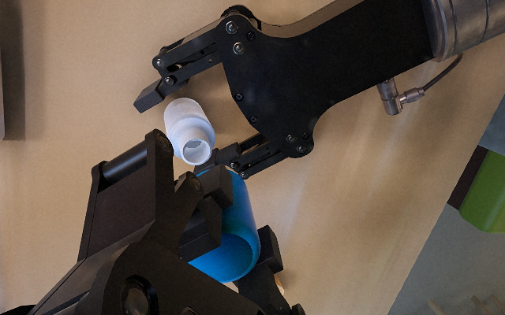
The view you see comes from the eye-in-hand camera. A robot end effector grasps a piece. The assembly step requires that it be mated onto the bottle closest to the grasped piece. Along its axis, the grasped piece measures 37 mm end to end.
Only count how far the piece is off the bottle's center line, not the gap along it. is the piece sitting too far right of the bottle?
yes

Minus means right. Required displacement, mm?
1.9 mm

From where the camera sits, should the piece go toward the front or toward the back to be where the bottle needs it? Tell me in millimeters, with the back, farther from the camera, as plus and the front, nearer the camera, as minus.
-6.1 mm

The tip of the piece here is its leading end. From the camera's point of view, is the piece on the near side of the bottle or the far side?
The far side.

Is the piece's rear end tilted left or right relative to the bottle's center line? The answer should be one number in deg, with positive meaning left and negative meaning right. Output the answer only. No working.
9

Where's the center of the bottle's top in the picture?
(196, 151)

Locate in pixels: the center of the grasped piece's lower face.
(217, 195)

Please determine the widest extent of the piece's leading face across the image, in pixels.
61 px

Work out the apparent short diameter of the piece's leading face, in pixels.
52 px

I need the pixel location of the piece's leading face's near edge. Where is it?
(208, 169)

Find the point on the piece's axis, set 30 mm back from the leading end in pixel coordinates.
(220, 242)

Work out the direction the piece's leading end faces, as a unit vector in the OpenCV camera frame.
[-0.14, -0.42, 0.90]

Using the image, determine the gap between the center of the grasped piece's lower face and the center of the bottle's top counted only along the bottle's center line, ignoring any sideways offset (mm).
35.7 mm

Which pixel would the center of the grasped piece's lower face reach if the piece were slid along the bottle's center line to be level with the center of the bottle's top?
(203, 159)
